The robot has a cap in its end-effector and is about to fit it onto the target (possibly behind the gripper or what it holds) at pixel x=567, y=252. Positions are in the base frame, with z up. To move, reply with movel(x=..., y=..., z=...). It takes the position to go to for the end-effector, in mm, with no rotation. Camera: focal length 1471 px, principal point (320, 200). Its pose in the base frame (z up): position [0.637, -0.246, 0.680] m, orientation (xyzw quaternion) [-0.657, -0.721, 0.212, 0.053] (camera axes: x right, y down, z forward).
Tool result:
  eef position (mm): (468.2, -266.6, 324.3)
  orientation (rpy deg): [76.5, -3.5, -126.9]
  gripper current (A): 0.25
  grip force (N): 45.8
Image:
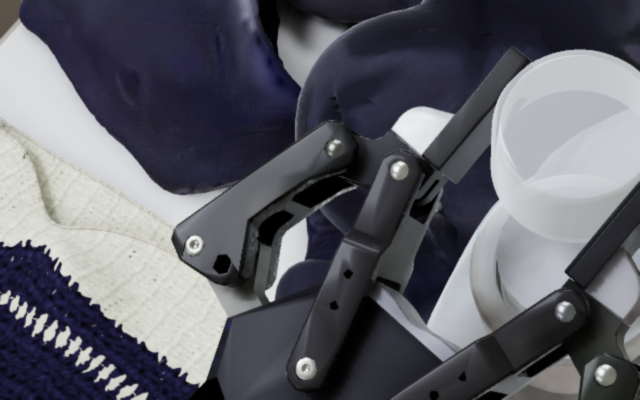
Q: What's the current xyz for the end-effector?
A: (468.2, -266.6, 324.3)

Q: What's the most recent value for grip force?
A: 45.8 N

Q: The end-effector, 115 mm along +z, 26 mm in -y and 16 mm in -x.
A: movel(x=452.2, y=-292.6, z=439.3)

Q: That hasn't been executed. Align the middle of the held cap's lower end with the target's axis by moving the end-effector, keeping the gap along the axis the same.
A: movel(x=486.4, y=-268.6, z=324.3)
